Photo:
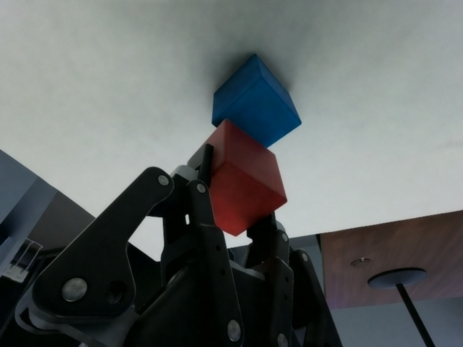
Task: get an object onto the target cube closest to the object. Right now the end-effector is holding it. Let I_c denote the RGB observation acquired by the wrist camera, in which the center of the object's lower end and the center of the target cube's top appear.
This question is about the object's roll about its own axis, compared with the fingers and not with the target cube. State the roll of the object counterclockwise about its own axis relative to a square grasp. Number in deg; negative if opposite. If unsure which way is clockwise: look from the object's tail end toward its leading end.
2
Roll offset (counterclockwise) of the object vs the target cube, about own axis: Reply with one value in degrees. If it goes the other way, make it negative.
6
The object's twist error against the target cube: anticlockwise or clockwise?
The twist error is anticlockwise.
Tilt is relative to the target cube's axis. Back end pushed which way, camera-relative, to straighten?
Away from the camera.
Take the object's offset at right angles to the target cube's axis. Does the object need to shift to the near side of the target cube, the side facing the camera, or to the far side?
near
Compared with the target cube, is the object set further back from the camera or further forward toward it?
Further back
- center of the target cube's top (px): (257, 124)
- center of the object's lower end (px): (230, 157)
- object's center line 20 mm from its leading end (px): (231, 174)
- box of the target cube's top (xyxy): [210, 77, 303, 158]
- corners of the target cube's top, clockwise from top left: (210, 124), (262, 77), (303, 124), (253, 158)
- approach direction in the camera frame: [-0.02, -0.71, 0.70]
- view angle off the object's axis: 37°
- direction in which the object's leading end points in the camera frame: [-0.01, -0.66, 0.75]
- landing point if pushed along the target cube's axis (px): (230, 146)
